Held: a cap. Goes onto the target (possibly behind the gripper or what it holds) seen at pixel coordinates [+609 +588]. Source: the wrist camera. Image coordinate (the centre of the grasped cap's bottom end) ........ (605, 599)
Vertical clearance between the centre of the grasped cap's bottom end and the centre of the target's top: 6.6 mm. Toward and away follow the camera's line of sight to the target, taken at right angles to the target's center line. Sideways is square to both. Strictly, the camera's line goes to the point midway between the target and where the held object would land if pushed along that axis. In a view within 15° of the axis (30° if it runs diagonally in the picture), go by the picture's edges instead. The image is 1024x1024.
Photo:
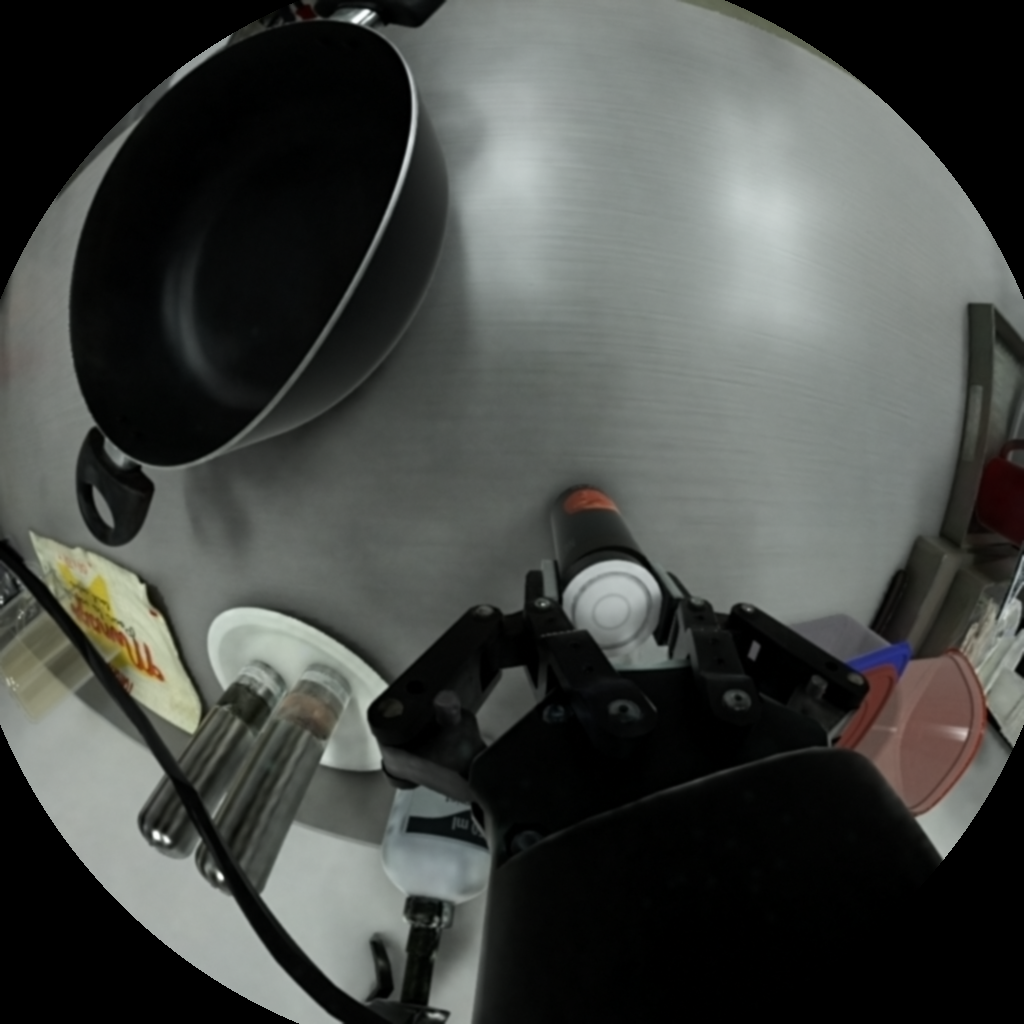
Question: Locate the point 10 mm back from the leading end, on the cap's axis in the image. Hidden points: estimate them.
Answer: (610, 609)
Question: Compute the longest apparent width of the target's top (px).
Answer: 95
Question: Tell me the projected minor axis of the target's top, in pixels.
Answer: 78
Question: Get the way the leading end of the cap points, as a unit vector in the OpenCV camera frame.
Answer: [0.03, -0.17, 0.99]
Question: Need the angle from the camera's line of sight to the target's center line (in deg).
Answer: 34
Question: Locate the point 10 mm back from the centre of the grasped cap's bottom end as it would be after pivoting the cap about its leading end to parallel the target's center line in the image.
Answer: (609, 613)
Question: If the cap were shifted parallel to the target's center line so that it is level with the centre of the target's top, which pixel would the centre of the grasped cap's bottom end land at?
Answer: (602, 590)
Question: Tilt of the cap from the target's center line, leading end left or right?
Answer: left
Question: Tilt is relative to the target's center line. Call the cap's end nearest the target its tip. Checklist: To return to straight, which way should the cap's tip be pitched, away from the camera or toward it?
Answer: The tip should be pitched 10° toward the camera.
